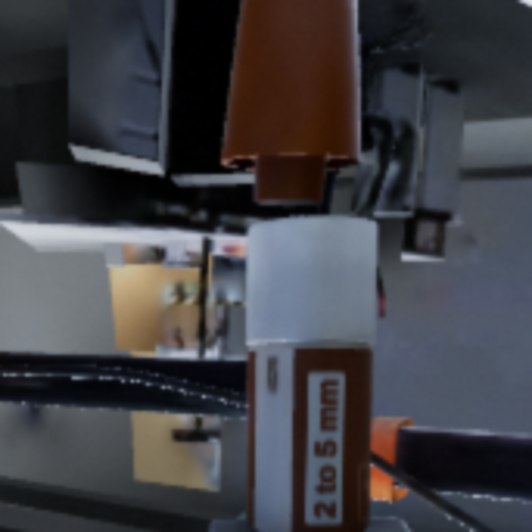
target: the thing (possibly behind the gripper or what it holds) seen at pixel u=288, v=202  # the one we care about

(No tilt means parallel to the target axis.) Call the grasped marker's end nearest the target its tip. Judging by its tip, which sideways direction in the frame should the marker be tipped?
Right

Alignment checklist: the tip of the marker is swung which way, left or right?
left

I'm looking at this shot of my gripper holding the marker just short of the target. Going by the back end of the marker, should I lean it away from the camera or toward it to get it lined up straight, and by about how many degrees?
Away from the camera, 5°

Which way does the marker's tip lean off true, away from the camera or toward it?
Away

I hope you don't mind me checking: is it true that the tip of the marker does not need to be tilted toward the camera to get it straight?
No

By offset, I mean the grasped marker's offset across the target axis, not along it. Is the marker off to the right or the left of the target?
It's off to the right.

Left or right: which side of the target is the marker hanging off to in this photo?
right

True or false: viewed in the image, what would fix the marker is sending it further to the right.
False
